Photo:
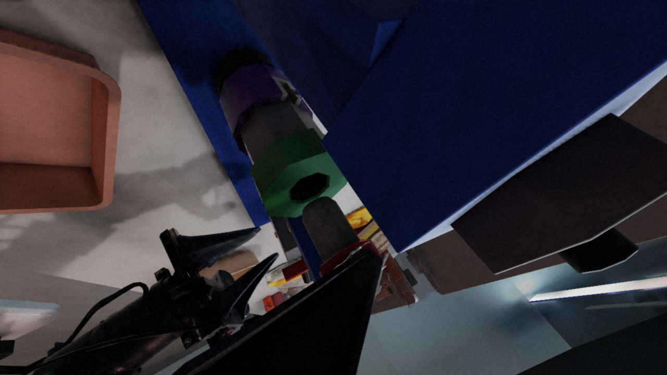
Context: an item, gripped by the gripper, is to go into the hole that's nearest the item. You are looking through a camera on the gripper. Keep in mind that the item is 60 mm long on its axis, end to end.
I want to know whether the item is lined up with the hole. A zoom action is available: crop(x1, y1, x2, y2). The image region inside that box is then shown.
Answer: crop(230, 130, 380, 280)
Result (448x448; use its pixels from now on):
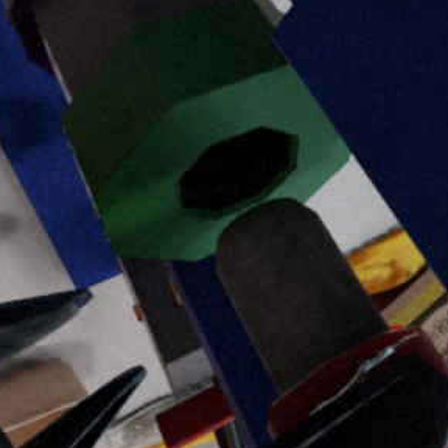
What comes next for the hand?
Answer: Shift the item 2.0 mm right and 2.4 mm closer to the camera. Then slide it straight in.
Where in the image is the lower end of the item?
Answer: [258, 227]
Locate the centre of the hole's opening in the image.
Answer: [239, 174]
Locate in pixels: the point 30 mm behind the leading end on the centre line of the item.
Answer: [326, 346]
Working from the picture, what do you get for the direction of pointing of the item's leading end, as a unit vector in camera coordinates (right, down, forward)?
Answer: [-0.48, -0.75, 0.45]
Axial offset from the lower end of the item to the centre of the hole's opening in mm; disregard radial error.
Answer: 12.7 mm
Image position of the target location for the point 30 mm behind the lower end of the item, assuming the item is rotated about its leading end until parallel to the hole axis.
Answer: [325, 346]
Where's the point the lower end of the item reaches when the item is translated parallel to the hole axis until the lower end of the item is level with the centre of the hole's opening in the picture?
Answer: [234, 183]
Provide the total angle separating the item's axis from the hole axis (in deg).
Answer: 1 deg
